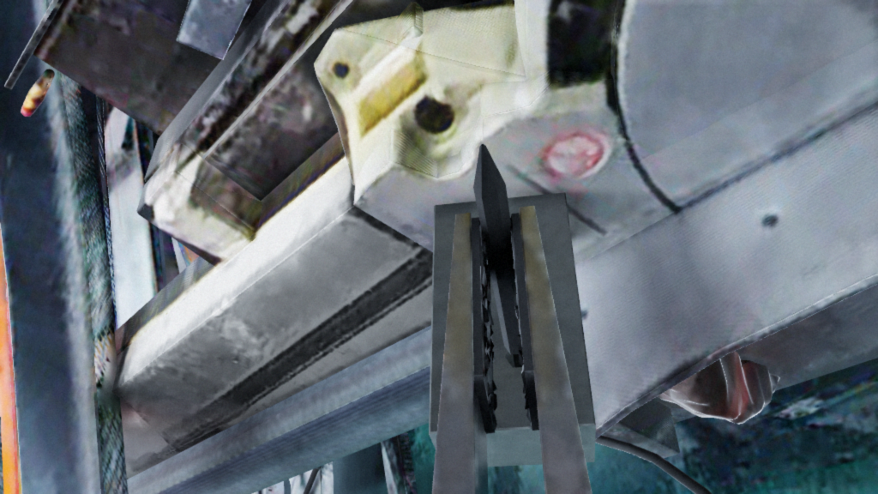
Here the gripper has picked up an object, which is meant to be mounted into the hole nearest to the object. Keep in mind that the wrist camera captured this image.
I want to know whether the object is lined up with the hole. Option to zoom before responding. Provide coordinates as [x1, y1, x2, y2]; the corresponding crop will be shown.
[460, 310, 570, 420]
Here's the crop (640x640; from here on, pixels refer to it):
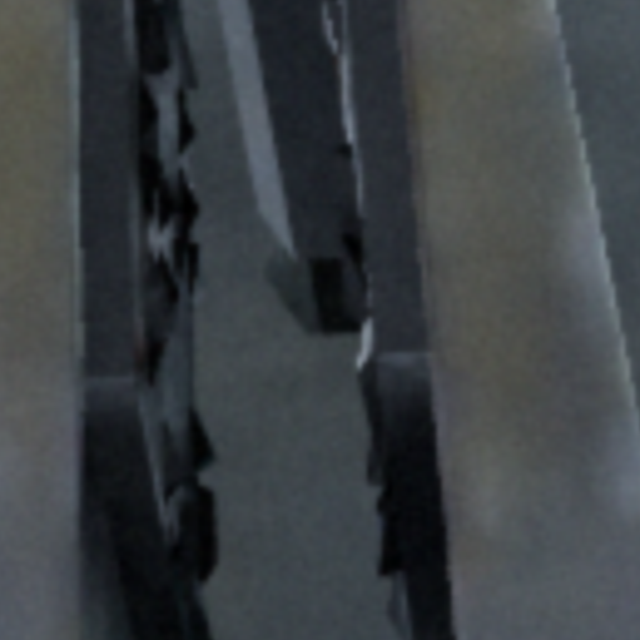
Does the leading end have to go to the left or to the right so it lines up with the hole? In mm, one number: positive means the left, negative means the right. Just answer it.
-0.5
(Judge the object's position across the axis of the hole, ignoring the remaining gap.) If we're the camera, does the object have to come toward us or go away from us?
away from us
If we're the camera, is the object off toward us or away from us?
toward us
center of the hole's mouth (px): [345, 266]
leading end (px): [326, 208]
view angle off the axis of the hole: 28.4°
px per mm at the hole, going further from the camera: 14.7
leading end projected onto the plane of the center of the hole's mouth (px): [343, 317]
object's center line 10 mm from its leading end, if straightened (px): [313, 121]
